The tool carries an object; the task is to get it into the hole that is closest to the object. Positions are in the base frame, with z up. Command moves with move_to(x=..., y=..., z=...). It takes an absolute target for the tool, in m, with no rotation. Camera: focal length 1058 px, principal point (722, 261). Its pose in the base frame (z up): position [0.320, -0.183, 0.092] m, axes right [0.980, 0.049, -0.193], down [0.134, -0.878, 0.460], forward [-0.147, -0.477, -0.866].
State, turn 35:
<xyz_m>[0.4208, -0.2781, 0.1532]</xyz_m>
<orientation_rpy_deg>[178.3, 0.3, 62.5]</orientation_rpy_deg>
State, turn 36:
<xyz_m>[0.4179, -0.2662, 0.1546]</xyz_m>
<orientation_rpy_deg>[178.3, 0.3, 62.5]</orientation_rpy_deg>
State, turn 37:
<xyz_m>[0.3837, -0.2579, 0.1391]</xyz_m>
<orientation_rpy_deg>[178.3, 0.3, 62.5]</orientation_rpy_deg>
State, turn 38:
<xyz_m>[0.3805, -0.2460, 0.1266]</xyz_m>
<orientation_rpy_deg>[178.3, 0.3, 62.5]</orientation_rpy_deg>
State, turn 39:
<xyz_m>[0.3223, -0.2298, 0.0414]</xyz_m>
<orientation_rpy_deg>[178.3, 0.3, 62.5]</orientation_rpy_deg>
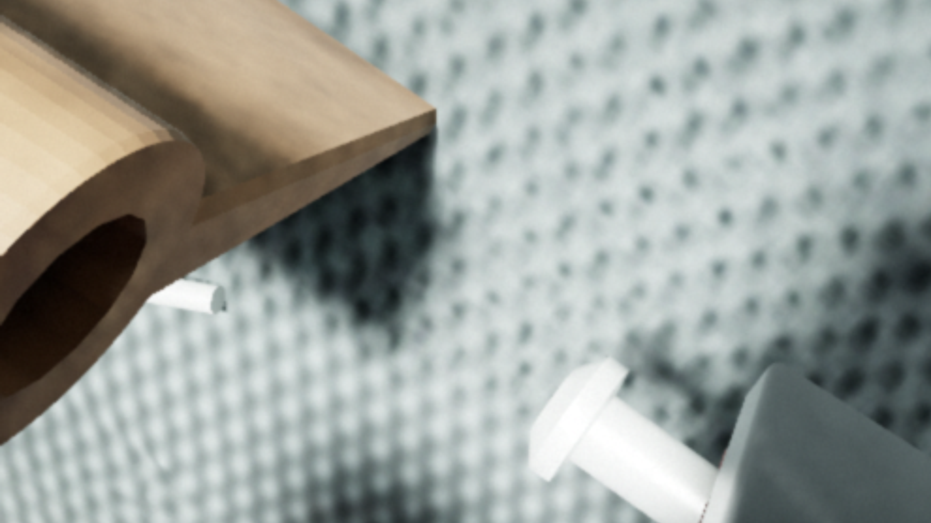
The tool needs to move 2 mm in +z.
move_to(x=0.3223, y=-0.2298, z=0.0434)
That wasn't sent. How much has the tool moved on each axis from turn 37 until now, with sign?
[-0.0614, 0.0281, -0.0977]
